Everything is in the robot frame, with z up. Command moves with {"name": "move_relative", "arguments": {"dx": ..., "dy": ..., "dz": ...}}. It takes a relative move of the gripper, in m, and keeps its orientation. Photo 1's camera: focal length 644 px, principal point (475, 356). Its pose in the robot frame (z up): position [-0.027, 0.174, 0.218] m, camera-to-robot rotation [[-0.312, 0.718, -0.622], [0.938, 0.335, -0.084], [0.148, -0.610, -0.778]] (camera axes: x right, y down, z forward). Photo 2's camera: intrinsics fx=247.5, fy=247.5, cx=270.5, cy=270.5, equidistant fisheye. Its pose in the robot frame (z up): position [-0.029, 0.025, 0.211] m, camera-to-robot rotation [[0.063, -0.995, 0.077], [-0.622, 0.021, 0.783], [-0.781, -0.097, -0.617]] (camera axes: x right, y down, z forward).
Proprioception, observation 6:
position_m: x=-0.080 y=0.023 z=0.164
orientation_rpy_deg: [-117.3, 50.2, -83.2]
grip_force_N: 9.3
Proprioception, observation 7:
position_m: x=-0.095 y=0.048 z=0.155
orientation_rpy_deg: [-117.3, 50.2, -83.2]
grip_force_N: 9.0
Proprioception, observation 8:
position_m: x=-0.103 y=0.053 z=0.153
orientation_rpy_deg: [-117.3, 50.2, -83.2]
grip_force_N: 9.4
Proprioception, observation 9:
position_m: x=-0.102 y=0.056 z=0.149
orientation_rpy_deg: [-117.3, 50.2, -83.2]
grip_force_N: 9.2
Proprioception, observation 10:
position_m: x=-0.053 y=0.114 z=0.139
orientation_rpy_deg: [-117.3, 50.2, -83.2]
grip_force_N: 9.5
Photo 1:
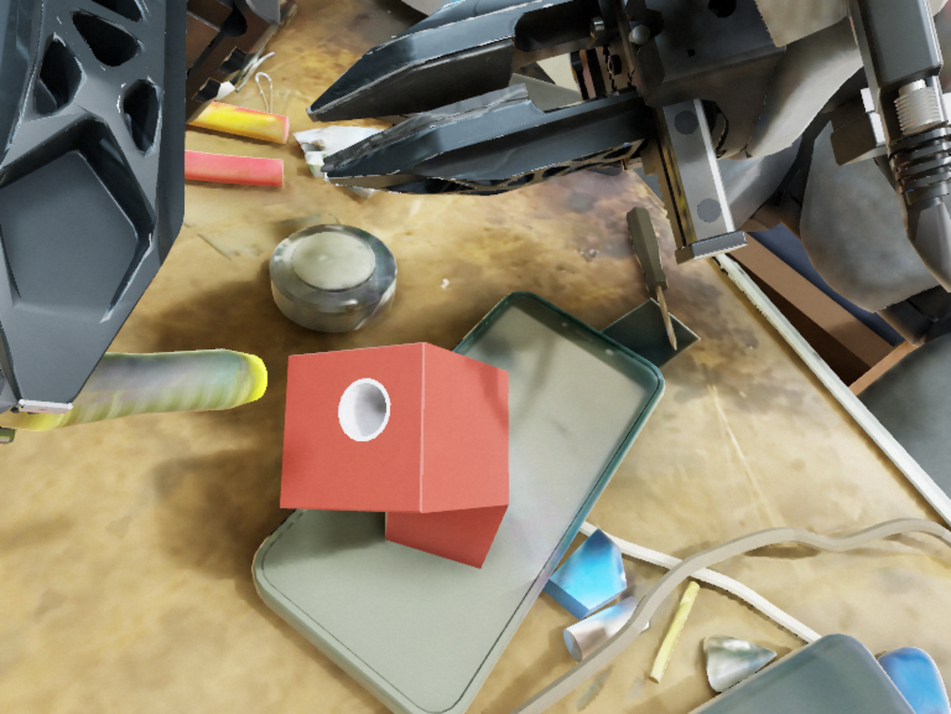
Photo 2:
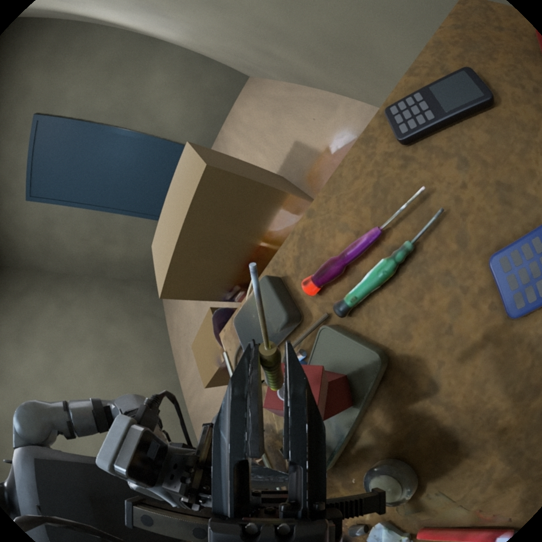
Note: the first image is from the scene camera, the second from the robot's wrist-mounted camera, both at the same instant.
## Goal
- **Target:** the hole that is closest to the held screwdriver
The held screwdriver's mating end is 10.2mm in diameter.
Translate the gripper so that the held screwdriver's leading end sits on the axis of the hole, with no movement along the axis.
{"name": "move_relative", "arguments": {"dx": 0.002, "dy": 0.002, "dz": -0.001}}
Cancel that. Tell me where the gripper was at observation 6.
x=-0.080 y=0.023 z=0.164
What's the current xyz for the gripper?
x=-0.053 y=0.114 z=0.139
